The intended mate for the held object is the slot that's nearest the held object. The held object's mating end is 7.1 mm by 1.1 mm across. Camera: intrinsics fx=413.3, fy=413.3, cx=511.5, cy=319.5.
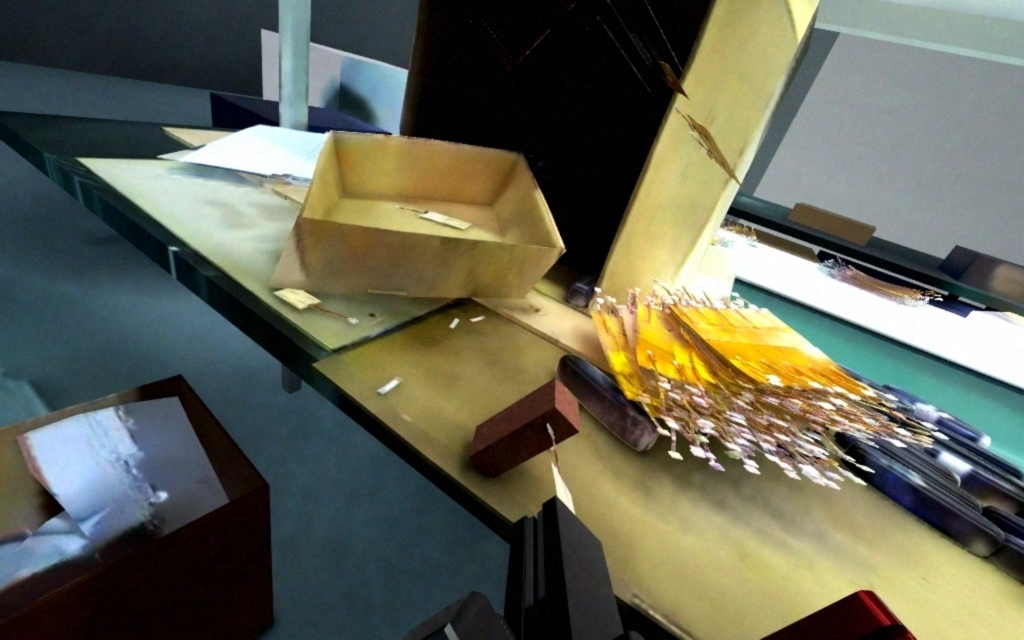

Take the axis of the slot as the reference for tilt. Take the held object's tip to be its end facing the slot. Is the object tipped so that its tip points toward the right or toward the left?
Its tip points toward the left.
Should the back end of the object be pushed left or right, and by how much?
Left, 7.7°
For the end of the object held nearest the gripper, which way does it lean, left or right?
right
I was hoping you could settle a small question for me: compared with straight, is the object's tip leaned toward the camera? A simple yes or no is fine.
No
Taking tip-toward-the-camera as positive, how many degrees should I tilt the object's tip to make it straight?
6.9 degrees
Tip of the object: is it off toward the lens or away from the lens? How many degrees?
Away from the lens, 6.9°
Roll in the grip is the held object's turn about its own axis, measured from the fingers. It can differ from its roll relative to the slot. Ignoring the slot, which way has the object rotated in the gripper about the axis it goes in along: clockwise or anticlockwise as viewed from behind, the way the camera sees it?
clockwise
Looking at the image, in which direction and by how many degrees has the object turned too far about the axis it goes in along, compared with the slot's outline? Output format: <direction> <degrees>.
clockwise 14.3
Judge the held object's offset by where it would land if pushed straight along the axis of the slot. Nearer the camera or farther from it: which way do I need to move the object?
Farther from it.
